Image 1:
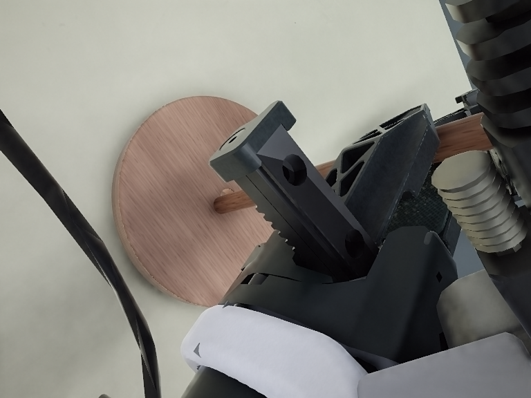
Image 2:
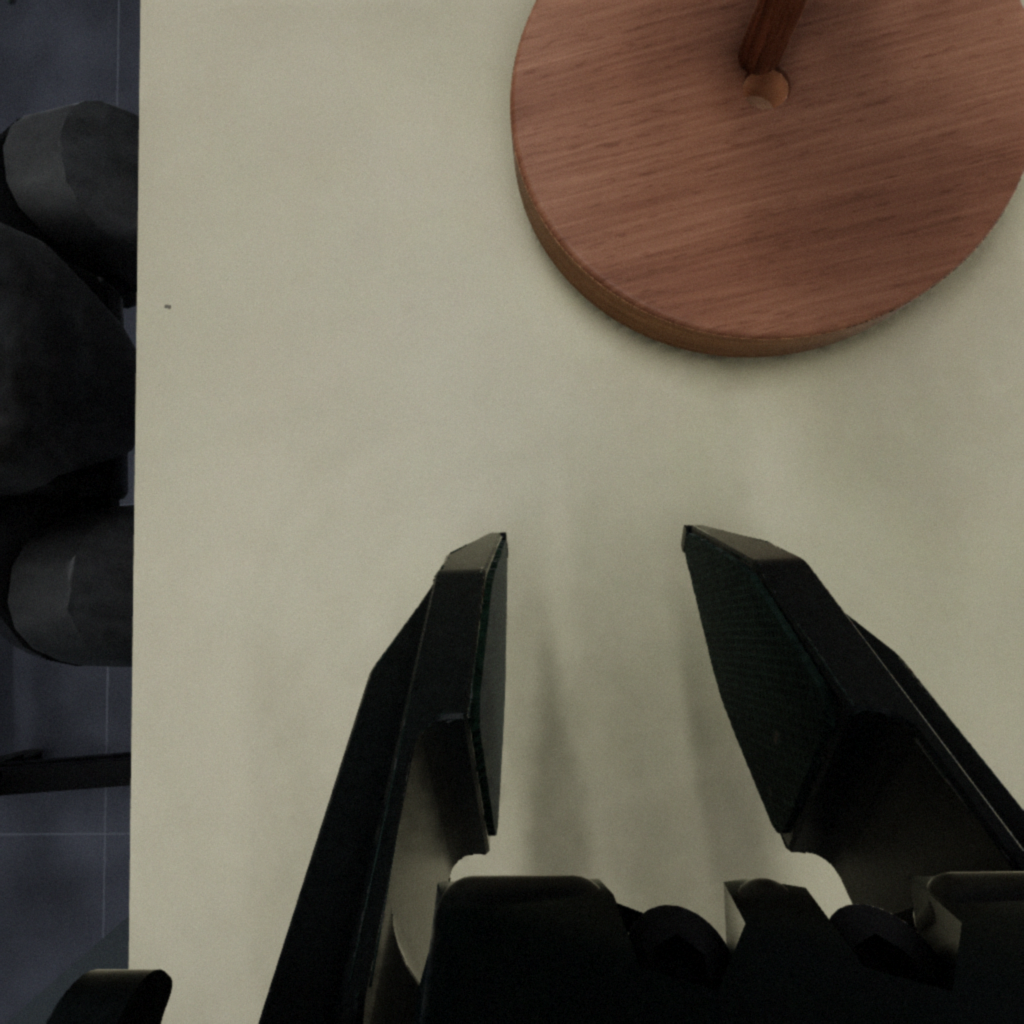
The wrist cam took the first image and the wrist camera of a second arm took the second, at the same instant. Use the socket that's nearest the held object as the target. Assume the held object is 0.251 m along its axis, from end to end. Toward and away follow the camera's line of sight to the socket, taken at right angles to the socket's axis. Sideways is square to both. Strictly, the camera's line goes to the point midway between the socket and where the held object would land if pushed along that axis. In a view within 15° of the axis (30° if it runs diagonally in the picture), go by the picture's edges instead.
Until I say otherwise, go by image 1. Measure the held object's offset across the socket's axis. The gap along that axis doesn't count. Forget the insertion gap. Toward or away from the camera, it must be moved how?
Away from the camera

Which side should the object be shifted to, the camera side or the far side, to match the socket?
The far side, 8.2 mm.

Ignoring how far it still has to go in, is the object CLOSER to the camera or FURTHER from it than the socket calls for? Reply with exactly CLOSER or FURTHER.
CLOSER

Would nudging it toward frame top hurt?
No

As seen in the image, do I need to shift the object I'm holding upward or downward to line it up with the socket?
upward

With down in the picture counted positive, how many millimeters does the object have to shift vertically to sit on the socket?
-3.5 mm
